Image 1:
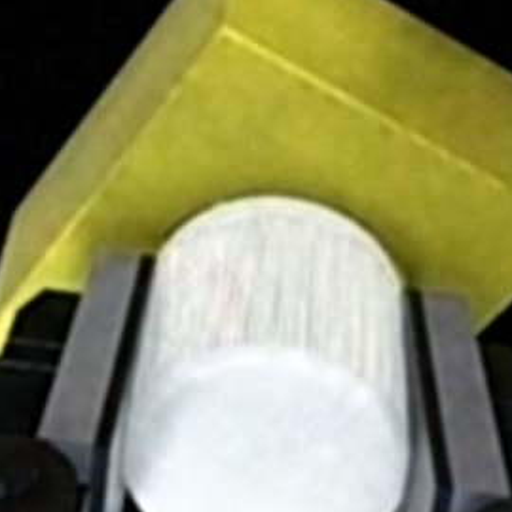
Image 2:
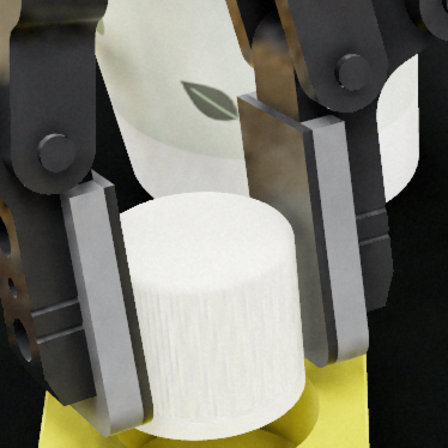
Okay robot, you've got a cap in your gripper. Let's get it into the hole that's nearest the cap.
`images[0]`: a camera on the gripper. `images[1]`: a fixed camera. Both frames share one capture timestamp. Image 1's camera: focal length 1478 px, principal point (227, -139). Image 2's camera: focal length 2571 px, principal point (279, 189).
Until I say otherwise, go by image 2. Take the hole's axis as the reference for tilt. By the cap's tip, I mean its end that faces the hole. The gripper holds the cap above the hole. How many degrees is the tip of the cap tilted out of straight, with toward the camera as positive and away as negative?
+5°

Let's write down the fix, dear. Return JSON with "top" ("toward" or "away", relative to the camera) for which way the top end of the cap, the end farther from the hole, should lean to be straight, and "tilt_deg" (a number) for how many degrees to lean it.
{"top": "toward", "tilt_deg": 5}

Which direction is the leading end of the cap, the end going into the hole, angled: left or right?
right

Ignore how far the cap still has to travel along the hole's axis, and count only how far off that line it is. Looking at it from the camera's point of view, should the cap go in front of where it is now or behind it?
front

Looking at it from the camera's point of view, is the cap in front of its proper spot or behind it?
behind

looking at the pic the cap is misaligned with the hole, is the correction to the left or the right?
to the right
